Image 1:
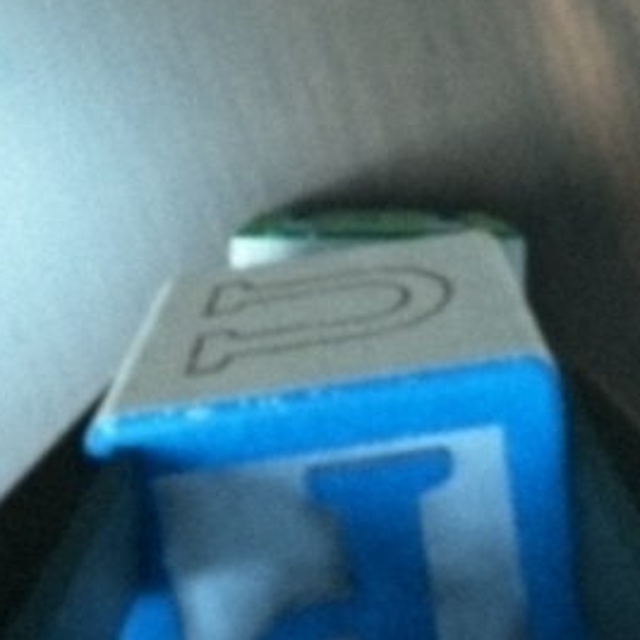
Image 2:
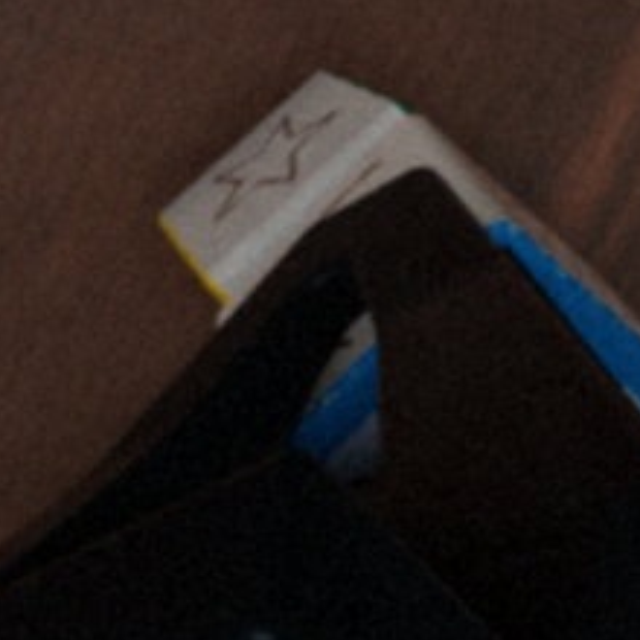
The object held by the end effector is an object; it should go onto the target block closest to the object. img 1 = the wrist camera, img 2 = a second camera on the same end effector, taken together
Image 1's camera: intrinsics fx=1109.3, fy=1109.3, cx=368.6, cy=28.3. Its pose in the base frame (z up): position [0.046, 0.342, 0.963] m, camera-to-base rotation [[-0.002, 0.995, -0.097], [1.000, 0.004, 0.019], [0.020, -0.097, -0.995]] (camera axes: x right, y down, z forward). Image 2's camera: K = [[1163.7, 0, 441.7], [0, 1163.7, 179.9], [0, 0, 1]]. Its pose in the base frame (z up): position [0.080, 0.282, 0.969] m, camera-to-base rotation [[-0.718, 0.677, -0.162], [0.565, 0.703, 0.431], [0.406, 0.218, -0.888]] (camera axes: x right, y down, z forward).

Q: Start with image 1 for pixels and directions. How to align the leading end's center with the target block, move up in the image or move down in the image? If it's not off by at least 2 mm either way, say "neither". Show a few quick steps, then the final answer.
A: Leading end at [352, 410], target block at [377, 383]
Gap along the axis ≈ 11.5 mm
Pushed straight on, it lands at [352, 382]
Its miss has a component of 1.0 px up in the image
Scale that way ≈ 10.09 px/mm
Offset = 1.0 / 10.09 = 0.1 mm
So: neither

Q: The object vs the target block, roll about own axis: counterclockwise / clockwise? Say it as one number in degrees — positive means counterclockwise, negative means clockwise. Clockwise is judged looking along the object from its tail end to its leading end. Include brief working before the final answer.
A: Across its leading end, its midline runs from [187, 435] to [517, 385]
Matched to the target block, that would run from [185, 410] to [519, 410]
So it's rolled about 9° counterclockwise
So: 9

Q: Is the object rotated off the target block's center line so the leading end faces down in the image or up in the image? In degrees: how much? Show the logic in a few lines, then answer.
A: Leading end at [352, 410]
30 mm back along its center line: [353, 613]
If it were straight, that would be at [355, 524]
The difference has a component of 92.2 px down in the image
At about 16.18 px/mm, that's 92.2 / 16.18 = 5.7 mm
Its tail end leans asin(5.7 / 30) = 11° that way, so its leading end points up in the image
So: 11° up
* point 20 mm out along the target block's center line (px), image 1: [384, 436]
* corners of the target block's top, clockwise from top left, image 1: [231, 230], [523, 230], [527, 539], [227, 541]
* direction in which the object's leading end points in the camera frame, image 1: [-0.02, -0.09, 1.00]
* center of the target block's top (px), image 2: [385, 280]
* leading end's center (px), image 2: [411, 295]
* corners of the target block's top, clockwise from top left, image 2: [203, 285], [405, 99], [545, 276], [366, 451]
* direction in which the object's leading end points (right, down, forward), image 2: [-0.26, -0.34, 0.90]
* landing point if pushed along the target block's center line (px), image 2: [373, 265]

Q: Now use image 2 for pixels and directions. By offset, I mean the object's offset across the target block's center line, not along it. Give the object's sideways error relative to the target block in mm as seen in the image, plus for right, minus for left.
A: -1.5 mm

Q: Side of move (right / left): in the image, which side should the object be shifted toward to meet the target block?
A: Right
